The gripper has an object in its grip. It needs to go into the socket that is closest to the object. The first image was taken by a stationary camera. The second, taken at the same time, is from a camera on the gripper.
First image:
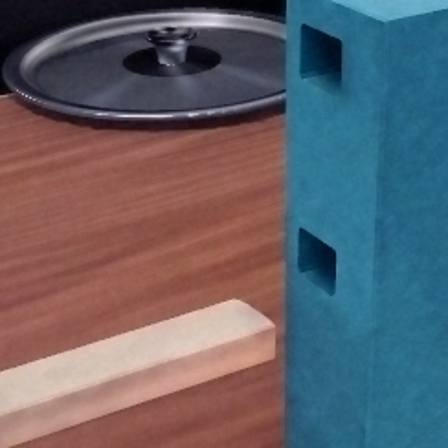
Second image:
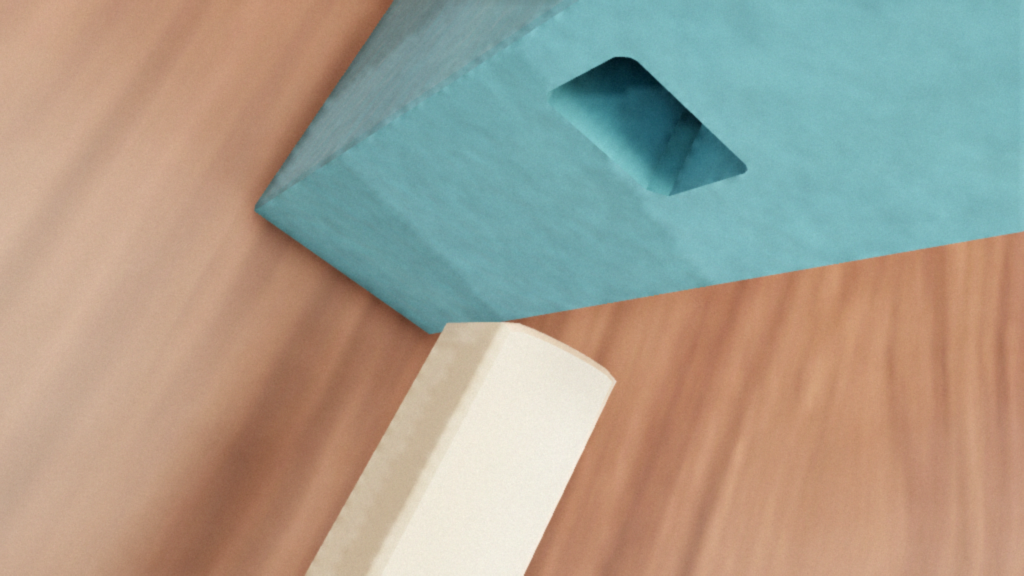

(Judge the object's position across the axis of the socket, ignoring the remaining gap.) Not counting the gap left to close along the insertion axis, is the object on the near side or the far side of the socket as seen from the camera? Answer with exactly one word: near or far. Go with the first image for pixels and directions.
far

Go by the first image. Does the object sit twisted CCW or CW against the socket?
It sits twisted 6° CW.

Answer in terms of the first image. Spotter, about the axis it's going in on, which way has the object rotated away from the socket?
Clockwise

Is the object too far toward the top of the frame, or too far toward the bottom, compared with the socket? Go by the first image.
Too far toward the bottom

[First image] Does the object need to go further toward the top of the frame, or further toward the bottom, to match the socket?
Further toward the top

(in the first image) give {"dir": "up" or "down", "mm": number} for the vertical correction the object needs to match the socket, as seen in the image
{"dir": "up", "mm": 6.0}
